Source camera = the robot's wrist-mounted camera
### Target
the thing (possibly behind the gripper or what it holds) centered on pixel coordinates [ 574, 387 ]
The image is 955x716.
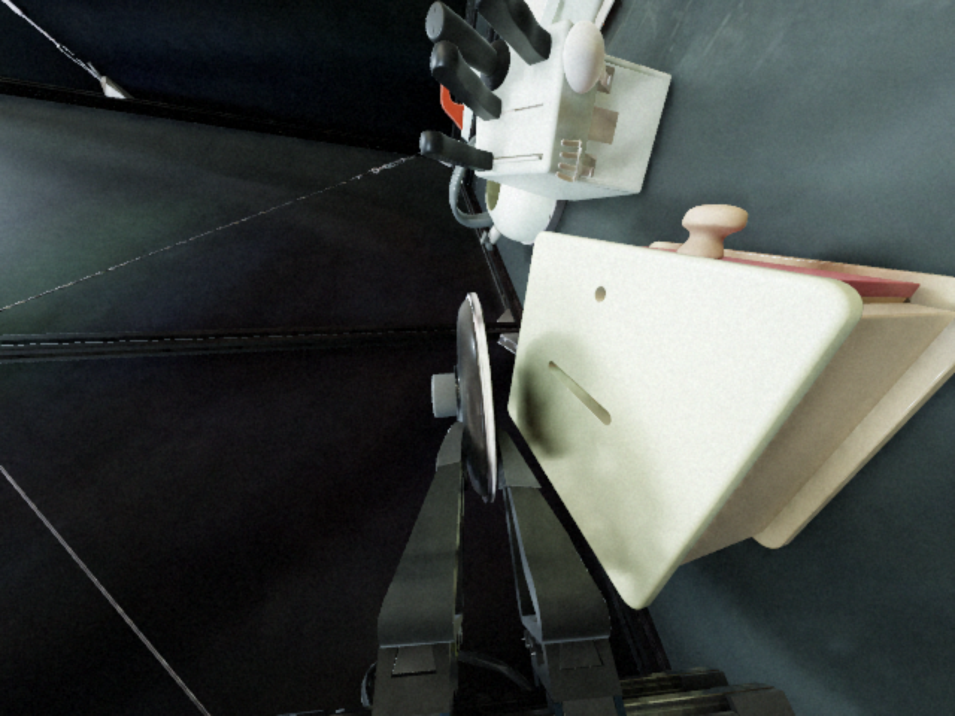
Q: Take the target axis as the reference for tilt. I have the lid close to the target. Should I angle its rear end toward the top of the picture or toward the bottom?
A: Bottom
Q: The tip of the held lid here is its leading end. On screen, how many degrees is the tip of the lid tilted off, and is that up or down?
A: 2°, down
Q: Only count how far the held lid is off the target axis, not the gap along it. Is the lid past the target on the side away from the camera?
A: Yes
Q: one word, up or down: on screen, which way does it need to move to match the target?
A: down
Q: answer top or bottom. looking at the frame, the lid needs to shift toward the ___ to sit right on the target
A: bottom
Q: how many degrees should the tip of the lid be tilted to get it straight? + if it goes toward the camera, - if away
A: -12°
